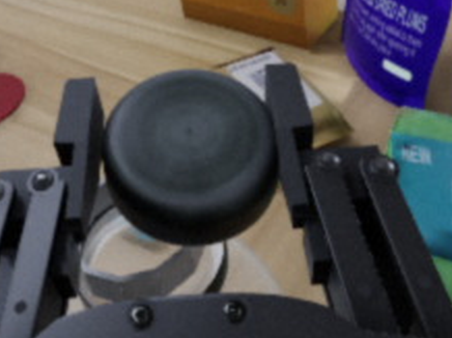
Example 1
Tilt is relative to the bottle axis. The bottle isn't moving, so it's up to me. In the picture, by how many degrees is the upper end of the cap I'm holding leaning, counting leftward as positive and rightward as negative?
-4°
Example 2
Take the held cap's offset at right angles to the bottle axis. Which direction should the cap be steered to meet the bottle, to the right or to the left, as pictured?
It should be steered to the left.
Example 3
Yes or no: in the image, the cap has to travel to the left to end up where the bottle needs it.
Yes
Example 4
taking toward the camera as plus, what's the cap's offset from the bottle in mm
+4 mm
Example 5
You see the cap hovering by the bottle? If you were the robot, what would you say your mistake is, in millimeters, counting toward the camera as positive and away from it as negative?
+4 mm
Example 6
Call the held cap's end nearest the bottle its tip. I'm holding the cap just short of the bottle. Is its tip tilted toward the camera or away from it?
Away from the camera.
